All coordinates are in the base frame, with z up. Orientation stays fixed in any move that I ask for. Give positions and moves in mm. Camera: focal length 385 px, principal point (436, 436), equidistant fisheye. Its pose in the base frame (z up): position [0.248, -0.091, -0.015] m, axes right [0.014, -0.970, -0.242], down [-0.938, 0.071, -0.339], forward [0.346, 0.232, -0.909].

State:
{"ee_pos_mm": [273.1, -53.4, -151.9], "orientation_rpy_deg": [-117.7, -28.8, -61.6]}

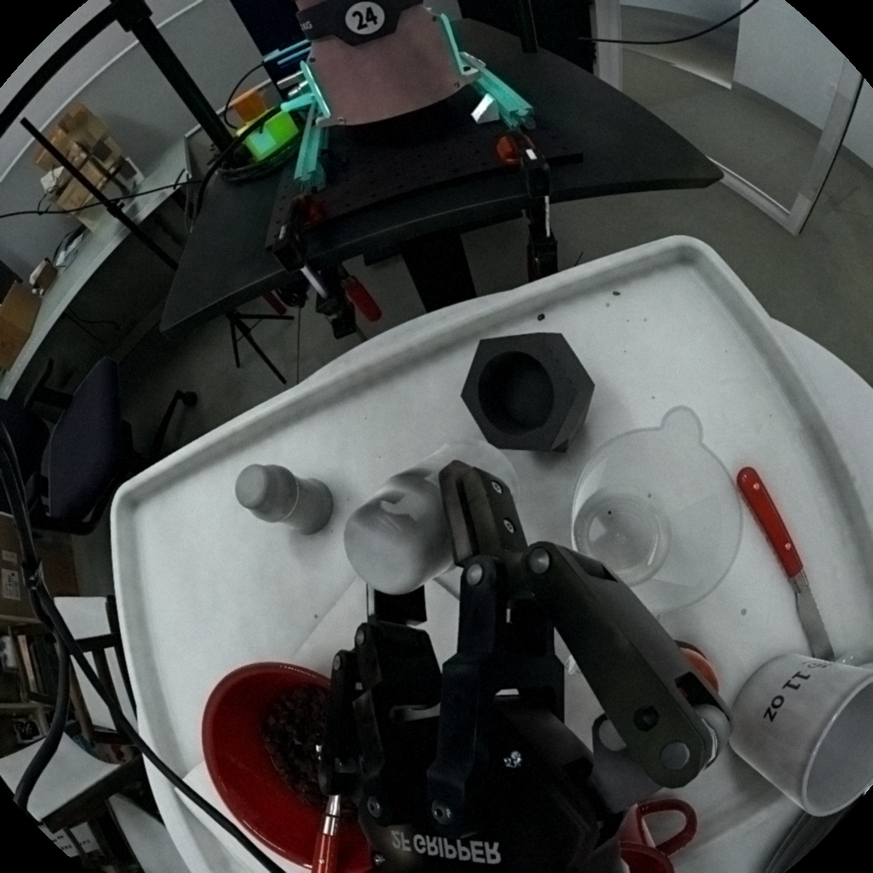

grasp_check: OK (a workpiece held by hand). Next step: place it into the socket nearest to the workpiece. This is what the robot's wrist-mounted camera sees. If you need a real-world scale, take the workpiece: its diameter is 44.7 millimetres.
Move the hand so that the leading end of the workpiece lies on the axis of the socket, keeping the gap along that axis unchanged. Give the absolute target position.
[302.8, -52.5, -133.7]
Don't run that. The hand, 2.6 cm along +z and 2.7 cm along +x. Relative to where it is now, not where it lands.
[27.0, 0.0, 26.0]
